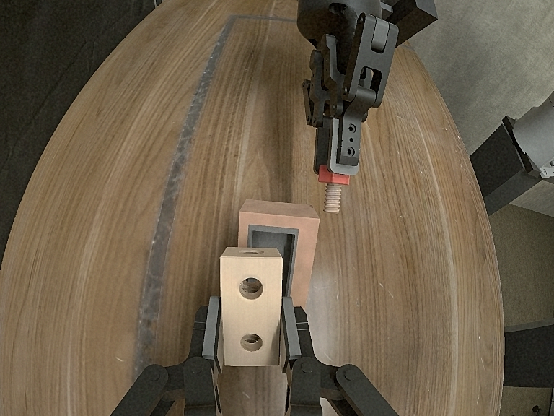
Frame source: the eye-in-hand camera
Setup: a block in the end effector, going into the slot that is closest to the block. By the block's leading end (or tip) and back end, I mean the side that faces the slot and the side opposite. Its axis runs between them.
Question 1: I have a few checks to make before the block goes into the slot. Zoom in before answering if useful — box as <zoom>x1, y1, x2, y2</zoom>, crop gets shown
<zoom>150, 180, 320, 350</zoom>
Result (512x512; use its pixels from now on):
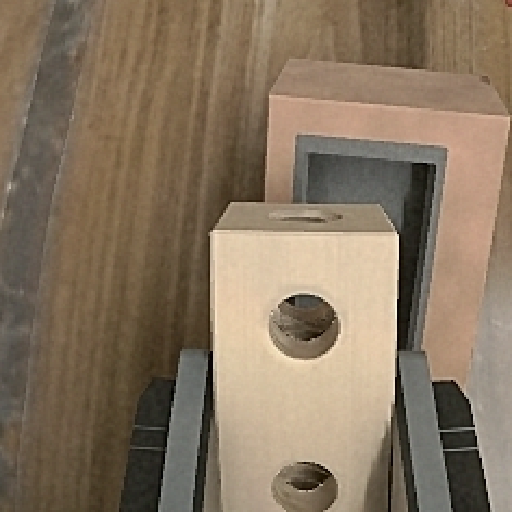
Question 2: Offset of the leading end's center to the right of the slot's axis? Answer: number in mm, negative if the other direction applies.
-10.2
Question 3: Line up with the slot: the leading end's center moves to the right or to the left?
Right
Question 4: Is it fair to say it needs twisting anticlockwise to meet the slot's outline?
No
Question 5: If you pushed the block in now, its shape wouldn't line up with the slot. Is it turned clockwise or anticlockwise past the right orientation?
It's turned anticlockwise past it.
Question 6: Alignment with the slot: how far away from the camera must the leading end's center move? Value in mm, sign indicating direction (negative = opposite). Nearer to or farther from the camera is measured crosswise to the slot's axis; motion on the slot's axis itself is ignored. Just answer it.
0.8
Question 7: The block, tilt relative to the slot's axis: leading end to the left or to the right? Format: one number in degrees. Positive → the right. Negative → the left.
-4
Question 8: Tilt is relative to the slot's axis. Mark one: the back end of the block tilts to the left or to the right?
right
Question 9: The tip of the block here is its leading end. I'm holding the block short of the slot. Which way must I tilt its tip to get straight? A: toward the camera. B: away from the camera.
A
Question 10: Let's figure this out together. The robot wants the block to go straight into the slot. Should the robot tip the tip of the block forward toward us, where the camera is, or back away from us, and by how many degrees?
Forward toward us, 14 degrees.
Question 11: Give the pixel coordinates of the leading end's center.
(304, 352)
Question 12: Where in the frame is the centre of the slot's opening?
(359, 277)
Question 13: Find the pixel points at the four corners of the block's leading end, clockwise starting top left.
(228, 201), (381, 204), (375, 482), (235, 481)
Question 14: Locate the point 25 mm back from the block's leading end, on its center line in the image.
(304, 401)
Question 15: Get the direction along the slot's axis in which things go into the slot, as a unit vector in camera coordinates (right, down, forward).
[0.00, -0.24, 0.97]
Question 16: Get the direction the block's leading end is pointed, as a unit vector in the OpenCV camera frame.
[-0.10, 0.00, 1.00]
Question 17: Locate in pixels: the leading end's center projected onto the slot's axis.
(354, 361)
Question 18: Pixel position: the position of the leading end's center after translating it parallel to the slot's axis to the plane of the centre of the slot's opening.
(318, 269)
